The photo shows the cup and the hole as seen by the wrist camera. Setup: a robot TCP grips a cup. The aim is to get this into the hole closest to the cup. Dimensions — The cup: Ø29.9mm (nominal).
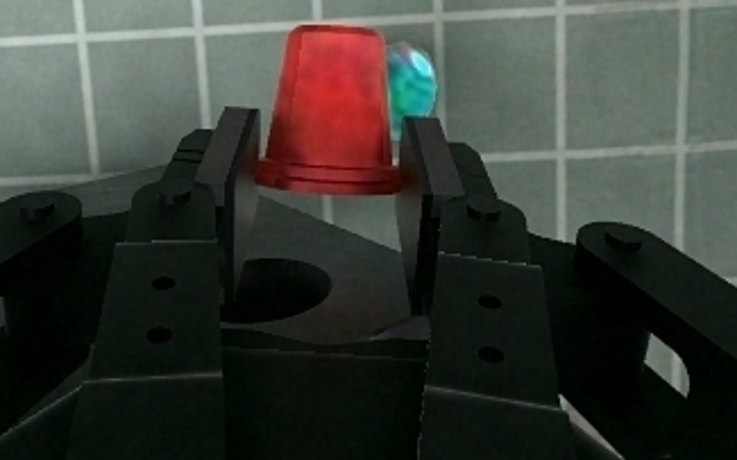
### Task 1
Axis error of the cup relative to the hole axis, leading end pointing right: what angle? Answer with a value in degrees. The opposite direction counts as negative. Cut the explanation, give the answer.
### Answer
-7.2
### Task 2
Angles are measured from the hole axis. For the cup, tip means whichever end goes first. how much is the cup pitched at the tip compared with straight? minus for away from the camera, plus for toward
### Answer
+10.8°
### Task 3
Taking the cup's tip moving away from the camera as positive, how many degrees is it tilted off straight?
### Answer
-10.8°
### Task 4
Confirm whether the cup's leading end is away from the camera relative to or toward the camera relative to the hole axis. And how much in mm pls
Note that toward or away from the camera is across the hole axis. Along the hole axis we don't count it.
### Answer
toward, 1.3 mm
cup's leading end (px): (327,185)
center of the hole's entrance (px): (257,287)
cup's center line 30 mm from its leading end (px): (335,36)
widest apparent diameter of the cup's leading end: 150 px
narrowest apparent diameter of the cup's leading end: 17 px
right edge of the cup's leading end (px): (401,189)
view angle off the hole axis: 65.7 degrees
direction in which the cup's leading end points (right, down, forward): [-0.06, 1.00, -0.02]
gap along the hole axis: 21.3 mm
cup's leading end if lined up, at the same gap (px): (250,188)
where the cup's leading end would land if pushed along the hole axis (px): (332,285)
